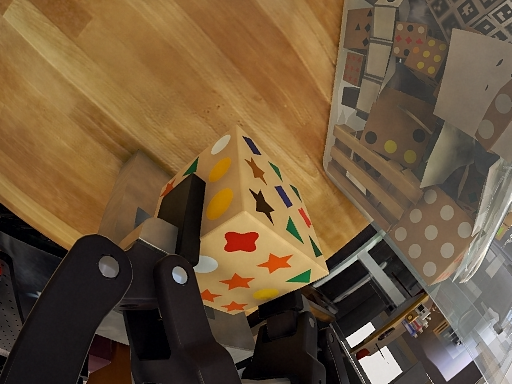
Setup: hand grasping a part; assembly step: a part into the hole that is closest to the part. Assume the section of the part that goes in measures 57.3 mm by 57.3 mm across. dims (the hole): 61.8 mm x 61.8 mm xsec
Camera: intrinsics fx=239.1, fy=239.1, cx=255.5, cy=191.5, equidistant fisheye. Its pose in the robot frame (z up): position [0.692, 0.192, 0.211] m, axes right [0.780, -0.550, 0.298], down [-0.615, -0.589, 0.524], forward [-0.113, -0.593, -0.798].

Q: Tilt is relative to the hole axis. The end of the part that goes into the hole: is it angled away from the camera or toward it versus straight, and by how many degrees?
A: Away from the camera, 14°
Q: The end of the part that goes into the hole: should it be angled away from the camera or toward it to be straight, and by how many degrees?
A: Toward the camera, 14°
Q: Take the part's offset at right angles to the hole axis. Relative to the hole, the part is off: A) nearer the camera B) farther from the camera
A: A
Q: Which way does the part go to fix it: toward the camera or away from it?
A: Away from the camera, 11.5 mm.
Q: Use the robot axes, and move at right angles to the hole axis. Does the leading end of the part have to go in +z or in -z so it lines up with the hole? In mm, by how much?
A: -z, 10.5 mm
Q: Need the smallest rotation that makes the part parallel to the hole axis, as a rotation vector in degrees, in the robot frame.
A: [0, 13, -5]
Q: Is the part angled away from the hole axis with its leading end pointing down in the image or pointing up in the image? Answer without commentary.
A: Up
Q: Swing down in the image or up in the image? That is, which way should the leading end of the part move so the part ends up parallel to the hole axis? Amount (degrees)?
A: Down, 4 degrees
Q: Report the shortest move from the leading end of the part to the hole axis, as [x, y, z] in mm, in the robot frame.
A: [0.0, -5.2, -10.5]
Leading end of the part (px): x=194, y=252
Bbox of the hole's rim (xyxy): [127, 205, 216, 320]
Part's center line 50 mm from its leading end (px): x=269, y=205
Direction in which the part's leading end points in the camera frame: [-0.78, 0.53, 0.34]
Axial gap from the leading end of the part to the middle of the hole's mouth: 22.0 mm
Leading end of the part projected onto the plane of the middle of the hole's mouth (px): x=167, y=273
